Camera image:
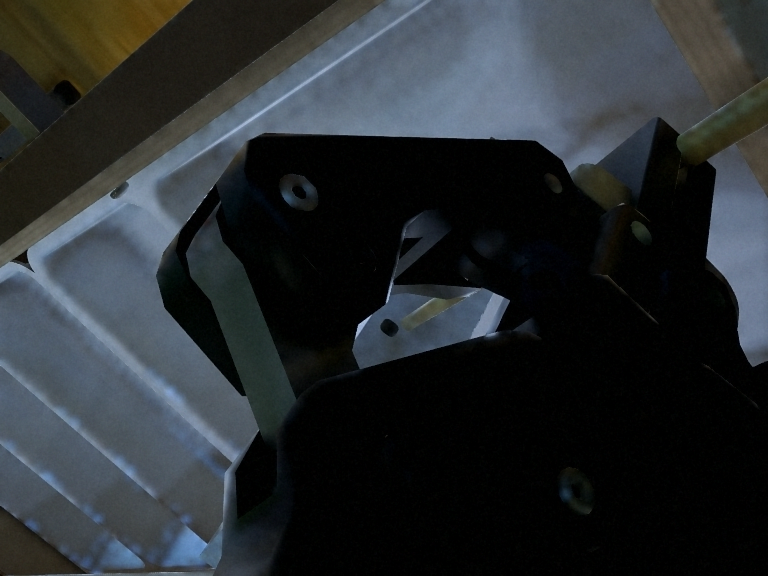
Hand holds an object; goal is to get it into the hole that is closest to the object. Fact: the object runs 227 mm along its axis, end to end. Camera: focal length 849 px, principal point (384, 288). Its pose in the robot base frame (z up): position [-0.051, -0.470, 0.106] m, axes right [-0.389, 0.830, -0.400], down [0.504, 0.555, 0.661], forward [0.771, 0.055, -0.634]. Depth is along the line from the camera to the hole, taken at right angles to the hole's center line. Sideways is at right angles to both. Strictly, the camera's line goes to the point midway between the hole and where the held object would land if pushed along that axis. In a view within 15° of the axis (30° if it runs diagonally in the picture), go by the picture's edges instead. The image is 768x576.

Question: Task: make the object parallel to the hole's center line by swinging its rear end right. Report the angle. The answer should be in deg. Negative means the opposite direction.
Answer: -10
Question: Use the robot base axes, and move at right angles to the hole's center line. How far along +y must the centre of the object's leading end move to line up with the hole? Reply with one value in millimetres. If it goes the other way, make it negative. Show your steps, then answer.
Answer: Move right ≈ -3.4 mm, along [0.00, 0.99, 0.15]
Move farther from the camera ≈ -2.1 mm, along [0.00, 0.15, -0.99]
y: -3.4 × 0.99 + -2.1 × 0.15 = -3.7 mm
Answer: -3.7
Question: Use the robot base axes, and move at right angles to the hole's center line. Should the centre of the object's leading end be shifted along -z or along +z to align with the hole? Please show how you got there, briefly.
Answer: Move right ≈ -3.4 mm, along [0.00, 0.99, 0.15]
Move farther from the camera ≈ -2.1 mm, along [0.00, 0.15, -0.99]
z: -3.4 × 0.15 + -2.1 × -0.99 = 1.6 mm
Answer: +z
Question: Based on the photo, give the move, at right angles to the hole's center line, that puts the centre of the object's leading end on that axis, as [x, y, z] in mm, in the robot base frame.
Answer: [0.0, -3.7, 1.6]
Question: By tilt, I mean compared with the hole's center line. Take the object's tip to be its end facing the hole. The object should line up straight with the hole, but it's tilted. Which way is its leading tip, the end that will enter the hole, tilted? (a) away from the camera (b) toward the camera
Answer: a
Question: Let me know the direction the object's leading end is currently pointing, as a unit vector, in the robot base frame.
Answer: [0.98, -0.15, -0.12]
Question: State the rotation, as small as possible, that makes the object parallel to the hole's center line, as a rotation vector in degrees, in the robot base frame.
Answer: [0, -7, 9]
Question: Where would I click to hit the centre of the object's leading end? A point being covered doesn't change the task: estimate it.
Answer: (407, 323)
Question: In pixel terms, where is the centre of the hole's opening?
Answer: (389, 327)
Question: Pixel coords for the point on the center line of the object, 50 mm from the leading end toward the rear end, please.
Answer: (499, 266)
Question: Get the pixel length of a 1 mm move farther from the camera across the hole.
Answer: 2.6
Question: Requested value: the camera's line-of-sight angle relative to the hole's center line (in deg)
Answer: 38°
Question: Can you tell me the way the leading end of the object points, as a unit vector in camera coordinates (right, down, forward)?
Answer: [-0.46, 0.33, 0.83]
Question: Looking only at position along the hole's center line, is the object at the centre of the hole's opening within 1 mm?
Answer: no
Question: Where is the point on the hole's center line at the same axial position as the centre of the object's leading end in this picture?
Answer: (395, 320)
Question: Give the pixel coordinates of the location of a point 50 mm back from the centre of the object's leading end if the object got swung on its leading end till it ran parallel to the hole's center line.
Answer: (485, 233)
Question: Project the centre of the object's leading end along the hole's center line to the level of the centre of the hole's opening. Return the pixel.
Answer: (401, 330)
